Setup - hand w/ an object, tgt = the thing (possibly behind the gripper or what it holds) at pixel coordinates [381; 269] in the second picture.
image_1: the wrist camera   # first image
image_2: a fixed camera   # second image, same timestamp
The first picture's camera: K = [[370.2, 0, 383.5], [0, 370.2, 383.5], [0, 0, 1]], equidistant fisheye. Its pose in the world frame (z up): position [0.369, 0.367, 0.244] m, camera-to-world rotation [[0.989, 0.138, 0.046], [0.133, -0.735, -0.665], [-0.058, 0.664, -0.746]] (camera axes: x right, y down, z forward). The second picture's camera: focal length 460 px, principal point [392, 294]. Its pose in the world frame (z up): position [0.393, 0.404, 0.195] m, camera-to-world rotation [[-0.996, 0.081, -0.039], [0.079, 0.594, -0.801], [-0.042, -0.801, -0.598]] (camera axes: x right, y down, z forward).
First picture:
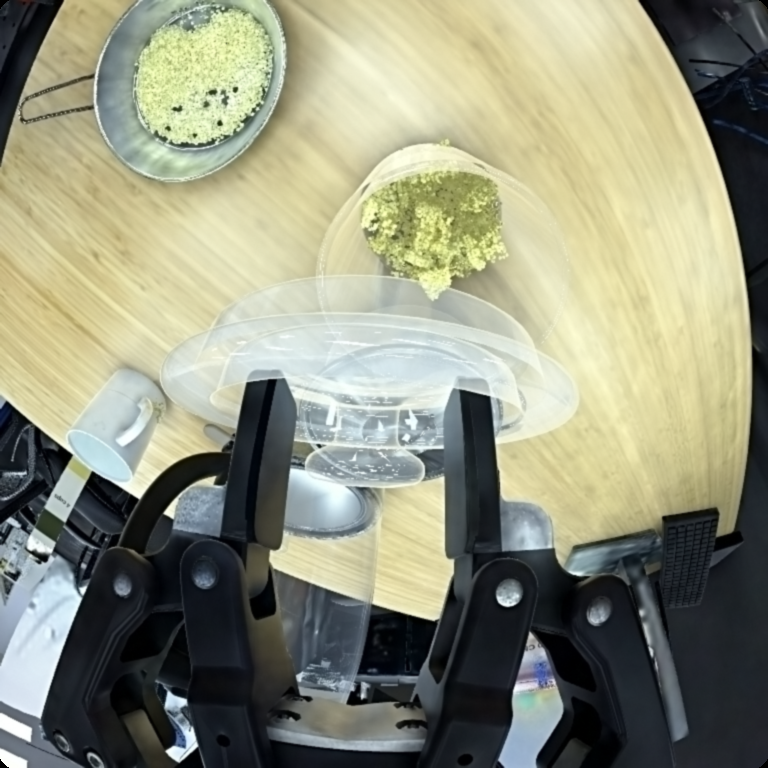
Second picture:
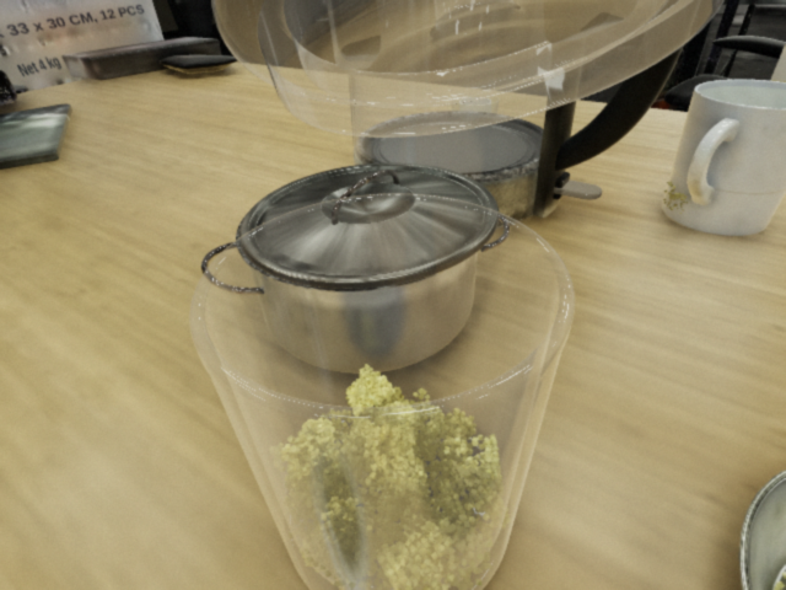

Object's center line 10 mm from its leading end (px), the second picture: [475, 27]
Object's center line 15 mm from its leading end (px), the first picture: [367, 421]
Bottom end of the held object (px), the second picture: [482, 83]
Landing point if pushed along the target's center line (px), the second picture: [470, 260]
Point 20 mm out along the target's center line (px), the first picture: [452, 325]
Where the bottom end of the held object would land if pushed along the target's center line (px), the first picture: [381, 285]

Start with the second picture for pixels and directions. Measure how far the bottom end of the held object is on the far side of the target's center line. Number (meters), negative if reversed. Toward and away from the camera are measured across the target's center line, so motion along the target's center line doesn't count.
0.0038

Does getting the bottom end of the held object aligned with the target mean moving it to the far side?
No
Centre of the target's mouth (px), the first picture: [446, 293]
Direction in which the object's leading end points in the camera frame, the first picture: [0.05, -0.96, 0.29]
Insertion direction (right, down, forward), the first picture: [0.06, -0.66, 0.75]

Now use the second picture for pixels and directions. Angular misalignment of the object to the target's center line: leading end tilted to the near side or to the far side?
Near side

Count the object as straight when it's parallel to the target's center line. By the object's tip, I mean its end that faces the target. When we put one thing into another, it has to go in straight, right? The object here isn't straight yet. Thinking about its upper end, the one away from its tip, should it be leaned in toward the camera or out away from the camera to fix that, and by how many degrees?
In toward the camera, 31 degrees.
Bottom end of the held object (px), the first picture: [371, 359]
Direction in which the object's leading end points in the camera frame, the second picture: [0.15, 0.98, 0.10]
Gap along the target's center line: 0.0392 m

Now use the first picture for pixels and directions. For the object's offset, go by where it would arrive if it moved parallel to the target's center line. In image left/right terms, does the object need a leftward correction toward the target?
No

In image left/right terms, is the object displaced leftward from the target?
Yes
